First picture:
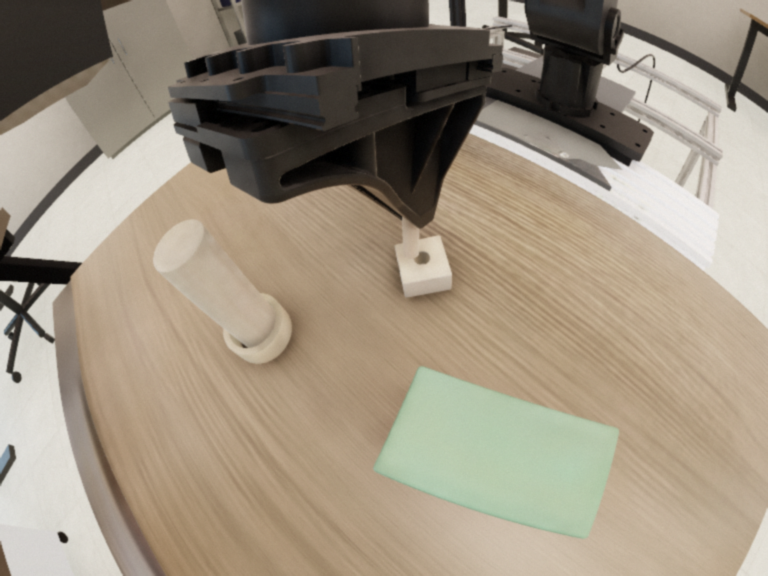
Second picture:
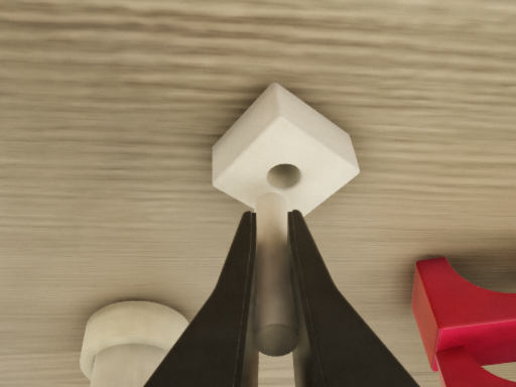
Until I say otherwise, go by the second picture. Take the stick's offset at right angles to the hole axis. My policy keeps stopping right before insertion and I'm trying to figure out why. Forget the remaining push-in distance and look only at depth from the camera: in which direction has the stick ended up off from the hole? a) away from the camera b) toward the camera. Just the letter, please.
a
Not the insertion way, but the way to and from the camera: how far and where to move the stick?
4.1 mm closer to the camera
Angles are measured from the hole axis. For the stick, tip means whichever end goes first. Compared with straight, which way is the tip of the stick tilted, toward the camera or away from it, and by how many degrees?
Away from the camera, 12°
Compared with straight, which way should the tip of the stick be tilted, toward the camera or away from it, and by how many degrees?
Toward the camera, 12°
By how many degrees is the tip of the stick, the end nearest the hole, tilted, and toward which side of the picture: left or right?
2° to the right
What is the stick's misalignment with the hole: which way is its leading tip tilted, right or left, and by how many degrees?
Right, 2 degrees
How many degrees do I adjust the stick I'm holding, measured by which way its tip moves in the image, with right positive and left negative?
-2°
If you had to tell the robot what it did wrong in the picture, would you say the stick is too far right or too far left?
I'd say it's too far left.
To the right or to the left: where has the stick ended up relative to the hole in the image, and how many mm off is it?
To the left, 4.5 mm
